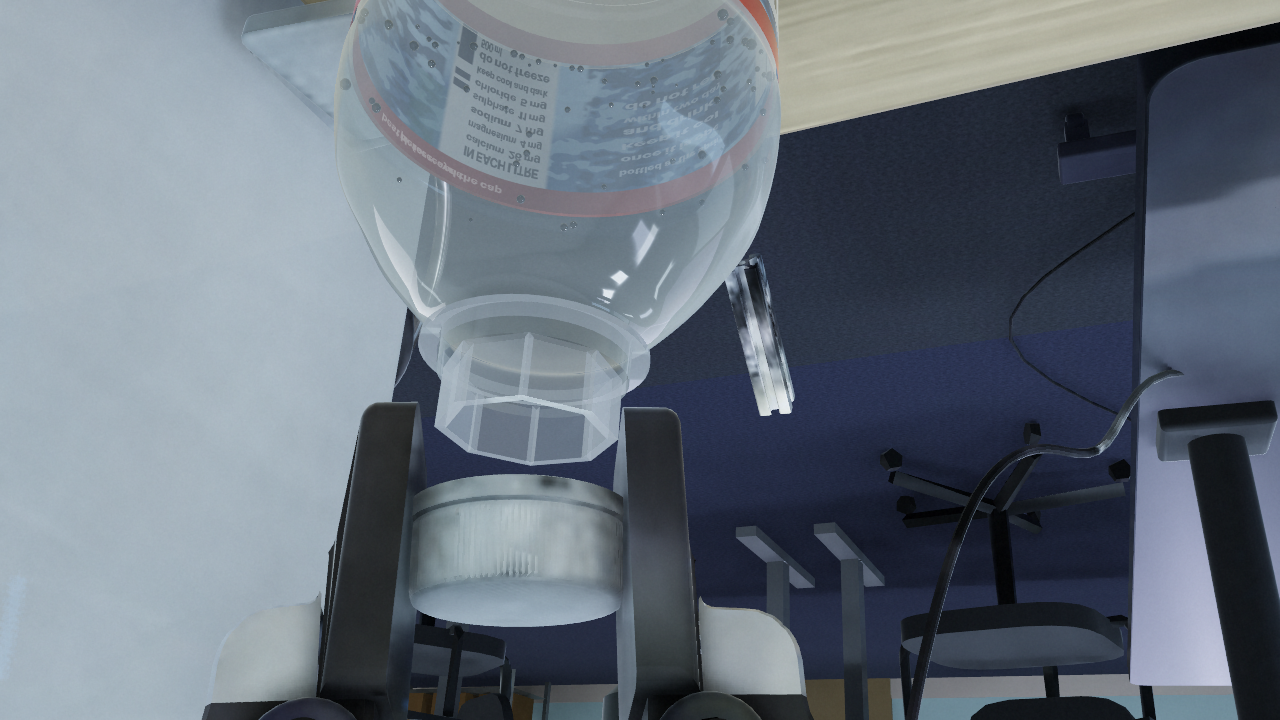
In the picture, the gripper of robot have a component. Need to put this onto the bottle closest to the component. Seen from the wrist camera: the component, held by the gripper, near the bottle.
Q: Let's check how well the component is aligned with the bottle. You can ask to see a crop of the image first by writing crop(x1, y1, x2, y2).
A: crop(370, 310, 670, 610)
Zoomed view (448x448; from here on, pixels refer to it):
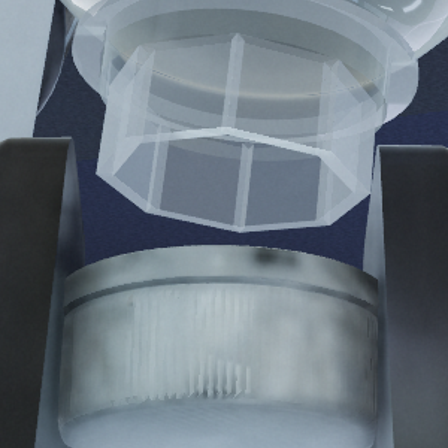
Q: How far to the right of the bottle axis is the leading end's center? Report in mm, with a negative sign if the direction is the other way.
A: 0.4
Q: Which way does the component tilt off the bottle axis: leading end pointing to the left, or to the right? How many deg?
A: Left, 4°
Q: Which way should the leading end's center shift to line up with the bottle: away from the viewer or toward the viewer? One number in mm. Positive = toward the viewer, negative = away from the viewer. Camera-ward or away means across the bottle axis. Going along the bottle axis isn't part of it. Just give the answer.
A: 5.4
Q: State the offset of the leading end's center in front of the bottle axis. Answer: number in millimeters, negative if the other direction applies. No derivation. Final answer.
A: -5.4
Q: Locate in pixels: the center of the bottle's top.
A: (233, 183)
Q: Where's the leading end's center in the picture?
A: (225, 300)
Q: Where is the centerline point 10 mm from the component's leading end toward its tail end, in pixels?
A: (221, 415)
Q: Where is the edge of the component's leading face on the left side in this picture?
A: (55, 296)
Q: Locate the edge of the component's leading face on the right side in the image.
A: (389, 303)
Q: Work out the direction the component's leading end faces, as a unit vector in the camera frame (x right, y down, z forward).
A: [-0.02, -0.90, 0.44]
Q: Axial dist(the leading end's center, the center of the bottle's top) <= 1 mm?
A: No
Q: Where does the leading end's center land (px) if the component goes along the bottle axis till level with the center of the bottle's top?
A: (235, 207)
